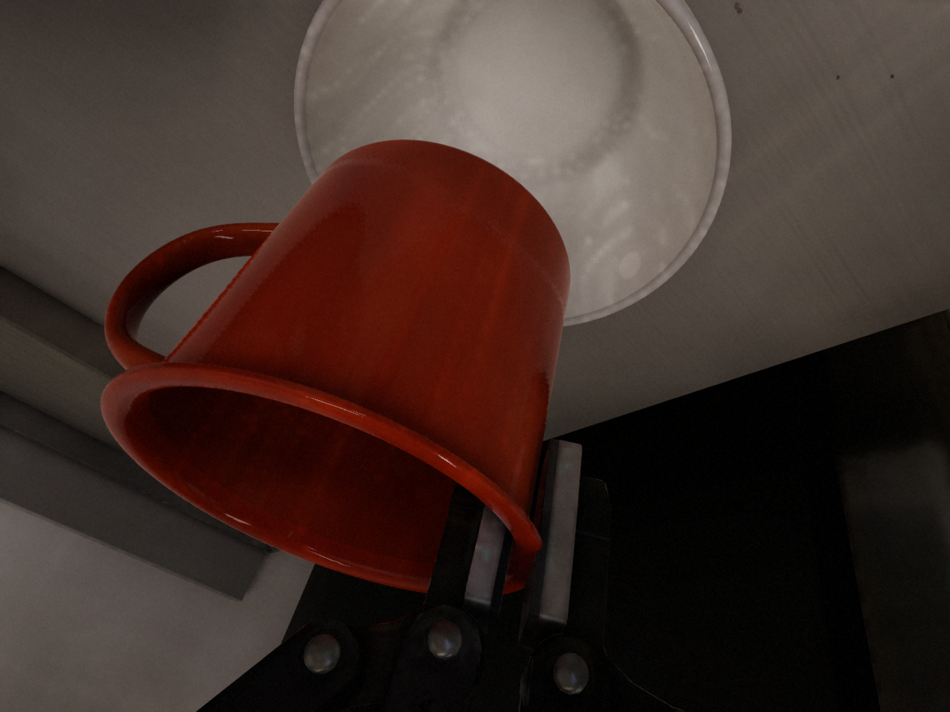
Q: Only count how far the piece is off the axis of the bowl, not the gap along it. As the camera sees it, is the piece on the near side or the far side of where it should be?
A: the far side
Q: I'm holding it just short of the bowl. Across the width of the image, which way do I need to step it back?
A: To the right.
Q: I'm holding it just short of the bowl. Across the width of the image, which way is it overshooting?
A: To the left.
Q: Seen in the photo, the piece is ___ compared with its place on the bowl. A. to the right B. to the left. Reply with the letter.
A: B
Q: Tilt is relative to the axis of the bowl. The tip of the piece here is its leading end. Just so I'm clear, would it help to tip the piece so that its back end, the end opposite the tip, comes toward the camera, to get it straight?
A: Yes
